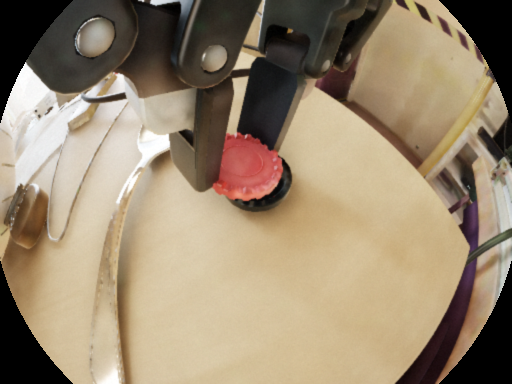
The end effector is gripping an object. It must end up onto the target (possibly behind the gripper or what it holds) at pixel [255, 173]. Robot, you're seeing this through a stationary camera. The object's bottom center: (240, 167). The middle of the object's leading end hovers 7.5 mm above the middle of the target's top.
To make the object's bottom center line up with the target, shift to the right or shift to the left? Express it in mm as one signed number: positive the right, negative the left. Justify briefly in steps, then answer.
Bottom at (240, 167), target at (255, 173)
Gap along the axis ≈ 7.5 mm
Pushed straight on, it lands at (241, 178)
Its miss has a component of 14.7 px to the left
Scale that way ≈ 2.33 px/mm
Offset = 14.7 / 2.33 = 6.3 mm
=> 6.3

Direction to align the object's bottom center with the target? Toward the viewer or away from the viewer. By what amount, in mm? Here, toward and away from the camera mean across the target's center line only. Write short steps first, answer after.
Bottom at (240, 167), target at (255, 173)
Gap along the axis ≈ 7.5 mm
Pushed straight on, it lands at (241, 178)
Its miss has a component of 4.0 px toward the viewer
Scale that way ≈ 1.86 px/mm
Offset = 4.0 / 1.86 = 2.2 mm
=> Away, 2.2 mm

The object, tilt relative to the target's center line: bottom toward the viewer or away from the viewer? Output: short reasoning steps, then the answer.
Bottom at (240, 167)
10 mm back along its center line: (244, 148)
If it were straight, that would be at (238, 149)
The difference has a component of 1.2 px away from the viewer
At about 1.98 px/mm, that's 1.2 / 1.98 = 0.6 mm
Its top leans asin(0.6 / 10) = 3° that way, so its bottom points toward the viewer
=> Toward

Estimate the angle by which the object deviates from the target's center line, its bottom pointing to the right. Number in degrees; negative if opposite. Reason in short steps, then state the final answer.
Bottom at (240, 167)
10 mm back along its center line: (244, 148)
If it were straight, that would be at (238, 149)
The difference has a component of 6.3 px to the right
At about 2.84 px/mm, that's 6.3 / 2.84 = 2.2 mm
Its top leans asin(2.2 / 10) = 13° that way, so its bottom points to the left
=> -13

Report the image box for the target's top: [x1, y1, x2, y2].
[219, 147, 292, 206]

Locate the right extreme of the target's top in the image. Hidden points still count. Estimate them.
(292, 172)

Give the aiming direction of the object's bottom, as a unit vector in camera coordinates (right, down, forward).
[-0.22, 0.58, 0.79]

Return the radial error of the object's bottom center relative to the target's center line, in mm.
6.7 mm
